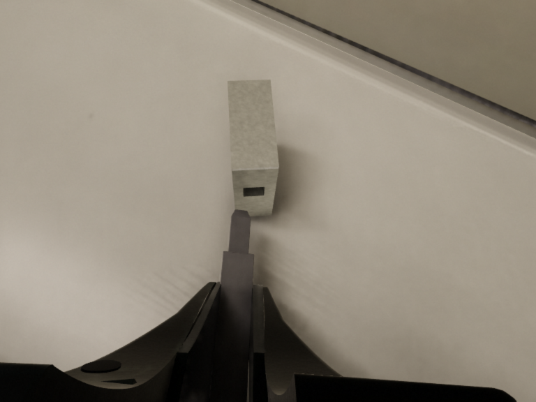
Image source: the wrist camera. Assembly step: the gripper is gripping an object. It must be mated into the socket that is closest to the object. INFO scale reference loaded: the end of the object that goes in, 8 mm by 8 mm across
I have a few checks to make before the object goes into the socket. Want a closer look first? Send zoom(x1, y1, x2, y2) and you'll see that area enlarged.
zoom(180, 170, 320, 310)
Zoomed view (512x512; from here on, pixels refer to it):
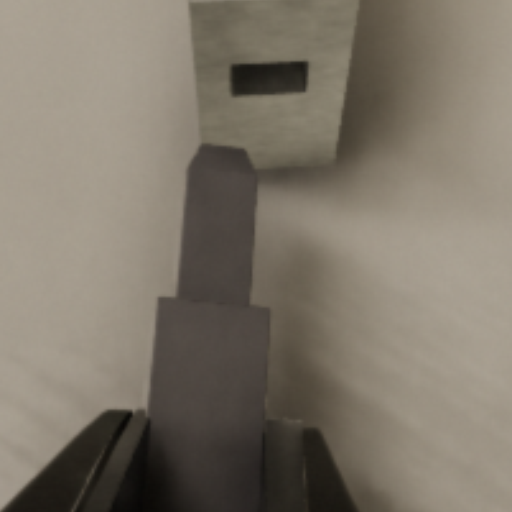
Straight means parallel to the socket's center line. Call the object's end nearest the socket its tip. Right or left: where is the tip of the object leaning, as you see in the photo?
right
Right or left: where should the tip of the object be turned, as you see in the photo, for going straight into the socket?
left
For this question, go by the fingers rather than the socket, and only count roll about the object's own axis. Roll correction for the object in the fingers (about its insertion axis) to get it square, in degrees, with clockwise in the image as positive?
-8°
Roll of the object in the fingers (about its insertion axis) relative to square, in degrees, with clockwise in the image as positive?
8°
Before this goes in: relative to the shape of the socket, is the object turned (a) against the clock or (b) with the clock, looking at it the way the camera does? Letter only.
b
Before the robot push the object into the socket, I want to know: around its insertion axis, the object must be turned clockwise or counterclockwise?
Counterclockwise
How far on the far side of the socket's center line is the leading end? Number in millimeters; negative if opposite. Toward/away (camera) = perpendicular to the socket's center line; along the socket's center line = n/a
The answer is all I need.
5
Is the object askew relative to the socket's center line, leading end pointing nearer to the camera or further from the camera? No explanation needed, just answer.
Further
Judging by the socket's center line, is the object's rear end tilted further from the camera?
No
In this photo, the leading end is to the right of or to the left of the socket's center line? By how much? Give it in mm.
6 mm left
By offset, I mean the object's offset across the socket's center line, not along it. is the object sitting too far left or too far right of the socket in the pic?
too far left
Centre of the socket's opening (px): x=269, y=79
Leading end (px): x=220, y=154
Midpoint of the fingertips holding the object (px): x=203, y=387
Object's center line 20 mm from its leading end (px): x=208, y=320
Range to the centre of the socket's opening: 16.1 cm
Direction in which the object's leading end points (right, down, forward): [0.03, -0.88, 0.48]
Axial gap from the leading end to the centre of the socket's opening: 7 mm
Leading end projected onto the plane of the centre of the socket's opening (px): x=217, y=98
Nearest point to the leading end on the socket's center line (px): x=272, y=135
